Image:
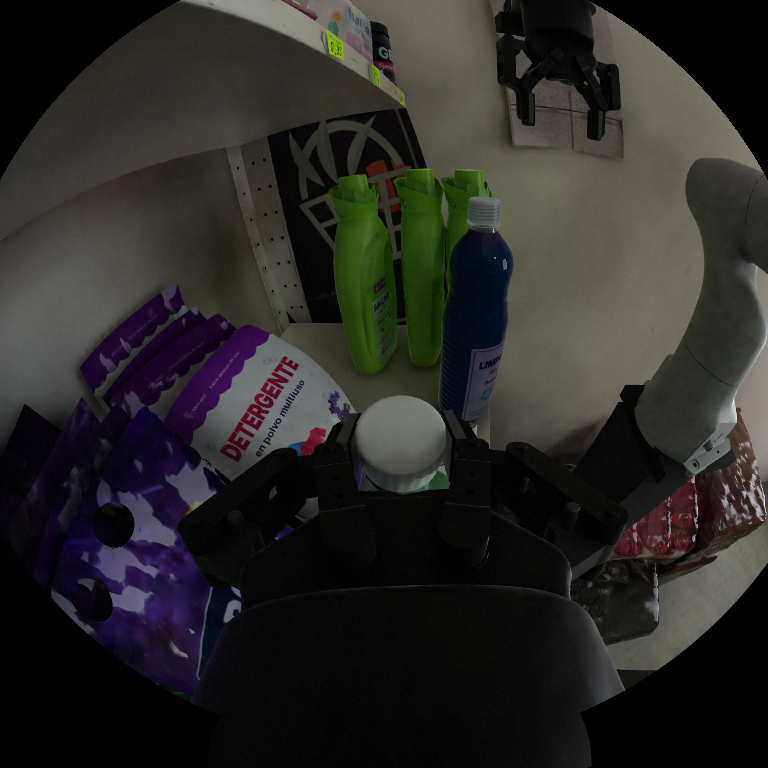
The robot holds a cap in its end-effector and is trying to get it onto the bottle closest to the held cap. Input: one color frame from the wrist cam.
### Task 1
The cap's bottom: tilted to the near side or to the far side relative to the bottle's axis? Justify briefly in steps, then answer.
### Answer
If it were straight, the cap would be seen about 32° from end-on
It's seen about 19° from end-on
Its top leans 32 - 19 = 13° to the near side, so its bottom points to the far side
Answer: Far side
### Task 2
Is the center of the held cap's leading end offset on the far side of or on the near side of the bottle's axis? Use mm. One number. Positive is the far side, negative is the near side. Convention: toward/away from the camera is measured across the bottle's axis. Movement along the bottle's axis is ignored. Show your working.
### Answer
Bottom at [400, 456], bottle at [396, 463]
Gap along the axis ≈ 7.9 mm
Pushed straight on, it lands at [401, 463]
Its miss has a component of 0.4 px to the near side
Scale that way ≈ 1.49 px/mm
Offset = 0.4 / 1.49 = 0.3 mm
Answer: -0.3
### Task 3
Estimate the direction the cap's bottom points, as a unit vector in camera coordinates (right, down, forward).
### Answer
[0.04, 0.54, 0.84]
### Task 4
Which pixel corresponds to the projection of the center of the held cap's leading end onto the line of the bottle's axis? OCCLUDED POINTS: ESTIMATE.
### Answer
[395, 456]
